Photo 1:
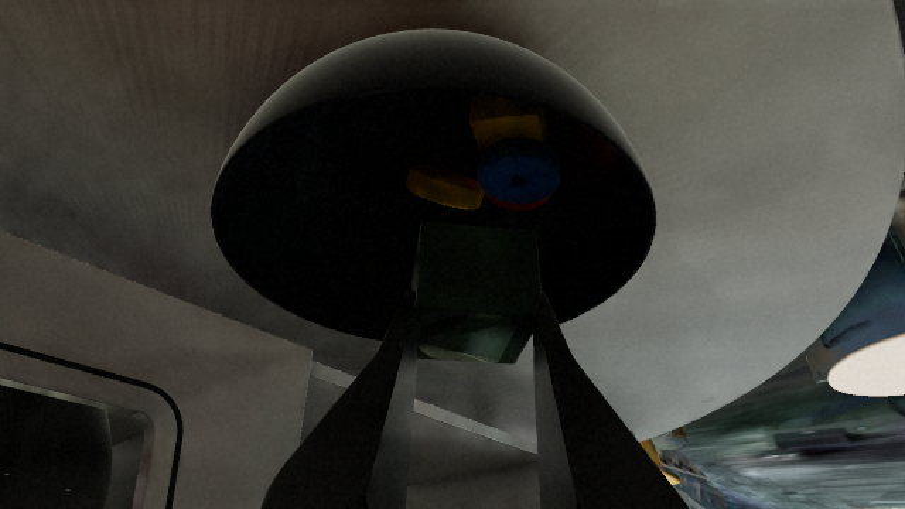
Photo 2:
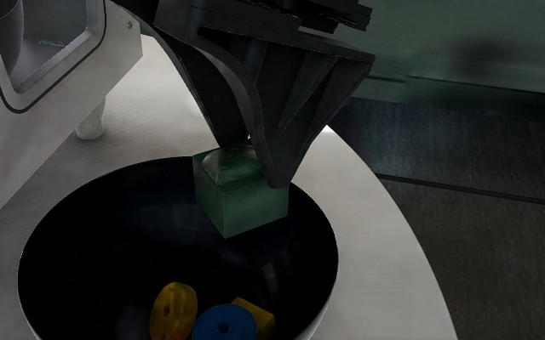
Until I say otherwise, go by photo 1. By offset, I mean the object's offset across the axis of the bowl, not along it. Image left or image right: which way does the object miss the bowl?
Image right
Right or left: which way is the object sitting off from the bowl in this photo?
right
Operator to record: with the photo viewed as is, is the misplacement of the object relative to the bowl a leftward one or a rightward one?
Rightward
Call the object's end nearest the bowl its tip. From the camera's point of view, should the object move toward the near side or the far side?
Toward the far side.
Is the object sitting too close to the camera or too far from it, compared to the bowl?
Too close
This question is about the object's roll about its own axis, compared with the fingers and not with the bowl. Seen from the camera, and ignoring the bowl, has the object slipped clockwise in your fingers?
Yes
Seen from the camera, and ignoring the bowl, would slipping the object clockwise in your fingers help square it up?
No
